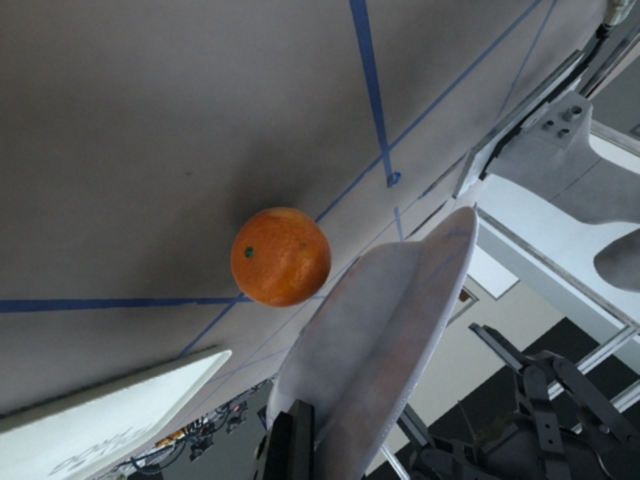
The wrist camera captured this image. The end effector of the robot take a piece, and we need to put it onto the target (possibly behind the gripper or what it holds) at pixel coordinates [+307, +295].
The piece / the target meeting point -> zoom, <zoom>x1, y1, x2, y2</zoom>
<zoom>210, 210, 430, 430</zoom>
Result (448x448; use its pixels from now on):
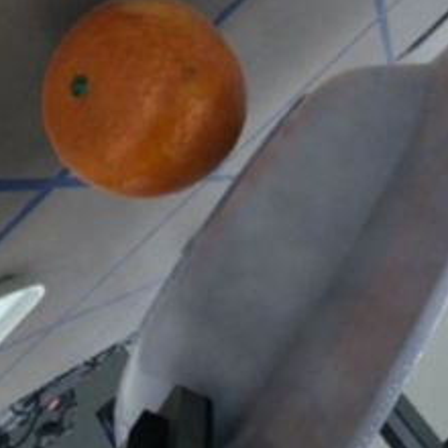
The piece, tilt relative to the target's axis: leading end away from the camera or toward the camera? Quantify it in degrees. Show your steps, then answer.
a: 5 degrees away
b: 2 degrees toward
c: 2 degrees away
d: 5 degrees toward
If it were straight, the piece would be seen about 81° from end-on
It's seen about 86° from end-on
Its tail end leans 86 - 81 = 5° away from the camera, so its leading end points toward the camera
Answer: d
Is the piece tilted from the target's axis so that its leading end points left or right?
Left
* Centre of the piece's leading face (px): [227, 213]
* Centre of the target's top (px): [197, 173]
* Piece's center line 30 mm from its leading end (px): [298, 267]
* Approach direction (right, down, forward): [-0.61, -0.69, 0.39]
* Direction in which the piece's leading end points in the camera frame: [-0.81, -0.54, 0.24]
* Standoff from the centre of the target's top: 17.9 mm
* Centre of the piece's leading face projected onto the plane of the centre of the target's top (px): [197, 174]
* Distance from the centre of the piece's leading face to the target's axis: 0.3 mm
